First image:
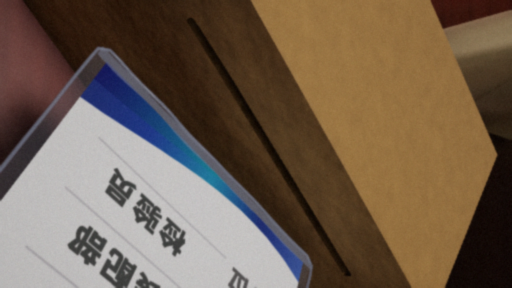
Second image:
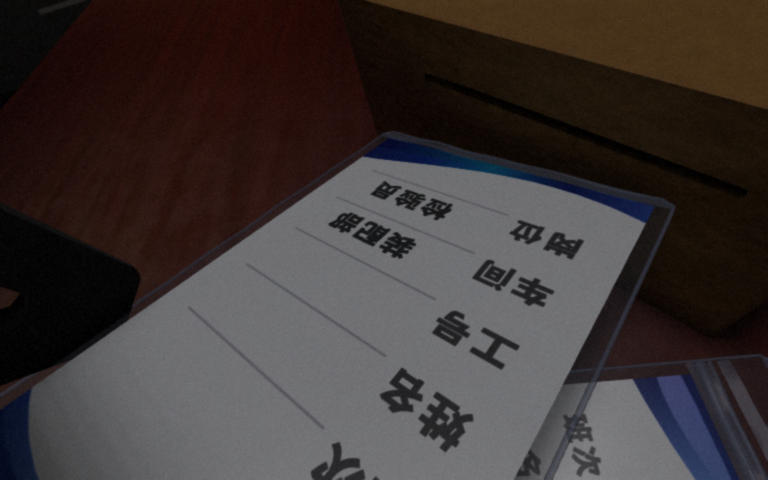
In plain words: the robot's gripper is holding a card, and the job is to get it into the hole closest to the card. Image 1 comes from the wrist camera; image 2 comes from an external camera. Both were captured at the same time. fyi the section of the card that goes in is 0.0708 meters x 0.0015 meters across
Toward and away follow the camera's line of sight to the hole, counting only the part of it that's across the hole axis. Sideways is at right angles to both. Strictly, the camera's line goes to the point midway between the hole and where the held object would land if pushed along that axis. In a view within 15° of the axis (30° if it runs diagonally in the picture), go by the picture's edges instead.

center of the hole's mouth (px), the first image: (277, 160)
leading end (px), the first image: (218, 162)
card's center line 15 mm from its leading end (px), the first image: (197, 212)
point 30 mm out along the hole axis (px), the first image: (202, 259)
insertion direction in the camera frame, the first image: [0.49, -0.61, 0.63]
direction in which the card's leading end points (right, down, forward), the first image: [0.24, -0.64, 0.73]
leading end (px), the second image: (502, 159)
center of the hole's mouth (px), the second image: (549, 121)
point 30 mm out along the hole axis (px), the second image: (461, 213)
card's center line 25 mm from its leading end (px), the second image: (444, 216)
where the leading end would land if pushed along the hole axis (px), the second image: (521, 140)
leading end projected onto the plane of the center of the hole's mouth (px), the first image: (236, 142)
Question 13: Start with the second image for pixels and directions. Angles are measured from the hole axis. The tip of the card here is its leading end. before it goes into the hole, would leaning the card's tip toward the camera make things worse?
no
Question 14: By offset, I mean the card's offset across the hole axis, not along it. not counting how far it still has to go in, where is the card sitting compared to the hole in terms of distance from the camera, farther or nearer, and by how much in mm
farther, 10 mm
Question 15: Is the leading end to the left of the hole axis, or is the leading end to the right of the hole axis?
left
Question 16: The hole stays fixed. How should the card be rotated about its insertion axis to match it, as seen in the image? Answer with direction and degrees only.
clockwise 6 degrees
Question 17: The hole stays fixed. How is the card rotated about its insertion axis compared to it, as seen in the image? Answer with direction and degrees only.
counterclockwise 6 degrees
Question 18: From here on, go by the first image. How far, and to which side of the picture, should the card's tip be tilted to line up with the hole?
13° to the right
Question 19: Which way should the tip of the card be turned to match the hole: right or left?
Right
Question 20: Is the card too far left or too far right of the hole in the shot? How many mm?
Left, 10 mm
